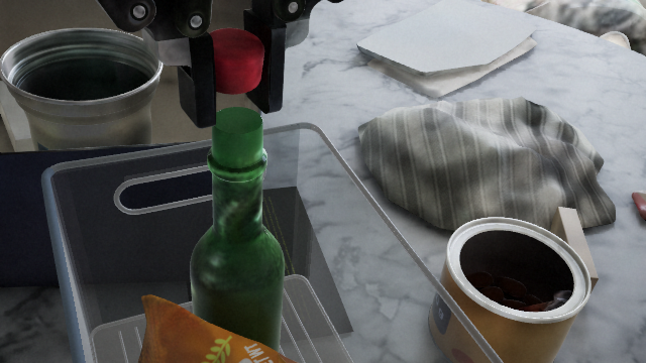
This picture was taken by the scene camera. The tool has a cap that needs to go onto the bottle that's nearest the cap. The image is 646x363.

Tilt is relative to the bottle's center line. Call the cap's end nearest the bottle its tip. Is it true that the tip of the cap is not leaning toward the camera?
Yes
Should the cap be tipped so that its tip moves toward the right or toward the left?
Its tip should move toward the right.
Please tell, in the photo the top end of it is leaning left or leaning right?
right
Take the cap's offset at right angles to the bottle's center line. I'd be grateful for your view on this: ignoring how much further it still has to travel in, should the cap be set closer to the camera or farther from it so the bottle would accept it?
farther
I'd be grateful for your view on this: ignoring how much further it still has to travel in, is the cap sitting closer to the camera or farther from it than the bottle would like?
closer
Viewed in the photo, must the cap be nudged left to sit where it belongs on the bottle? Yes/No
No
